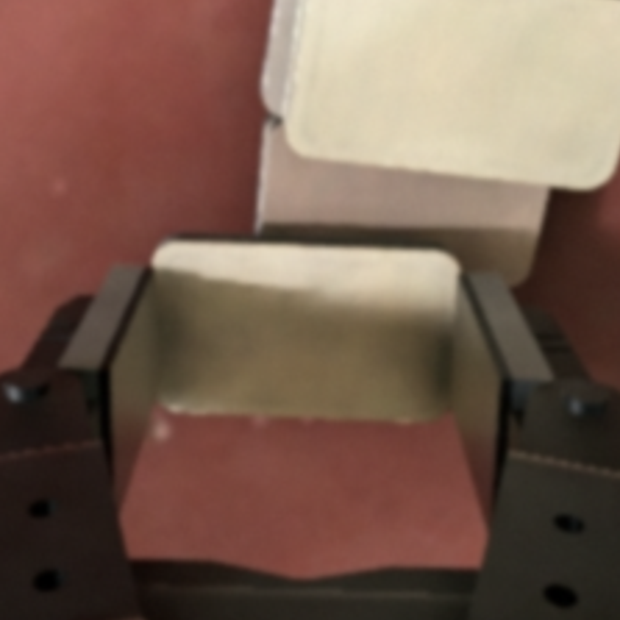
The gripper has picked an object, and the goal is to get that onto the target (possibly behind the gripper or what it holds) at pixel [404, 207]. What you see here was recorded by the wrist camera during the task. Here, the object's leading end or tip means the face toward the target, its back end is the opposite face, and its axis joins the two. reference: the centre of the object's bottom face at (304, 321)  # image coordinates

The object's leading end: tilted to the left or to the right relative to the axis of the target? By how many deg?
1° right

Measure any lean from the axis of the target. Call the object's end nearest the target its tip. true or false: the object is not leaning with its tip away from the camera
false

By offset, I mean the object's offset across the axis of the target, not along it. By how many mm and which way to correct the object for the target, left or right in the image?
19.9 mm right

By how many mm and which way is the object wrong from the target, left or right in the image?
19.9 mm left

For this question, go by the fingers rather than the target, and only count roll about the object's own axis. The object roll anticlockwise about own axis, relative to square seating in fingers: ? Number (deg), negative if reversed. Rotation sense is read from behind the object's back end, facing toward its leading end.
-1

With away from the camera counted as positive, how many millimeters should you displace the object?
-9.8 mm

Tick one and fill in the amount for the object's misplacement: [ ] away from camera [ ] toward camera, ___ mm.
Away from camera, 9.8 mm

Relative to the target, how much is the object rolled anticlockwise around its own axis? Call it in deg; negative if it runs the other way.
5

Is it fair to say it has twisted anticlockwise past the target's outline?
Yes

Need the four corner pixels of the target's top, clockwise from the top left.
(271, 115), (562, 141), (526, 292), (253, 271)

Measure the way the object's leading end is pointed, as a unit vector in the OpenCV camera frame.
[0.03, -0.19, 0.98]

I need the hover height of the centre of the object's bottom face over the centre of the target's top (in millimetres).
12.4

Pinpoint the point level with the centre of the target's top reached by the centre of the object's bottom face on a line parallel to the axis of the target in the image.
(300, 279)

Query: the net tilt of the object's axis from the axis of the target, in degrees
11
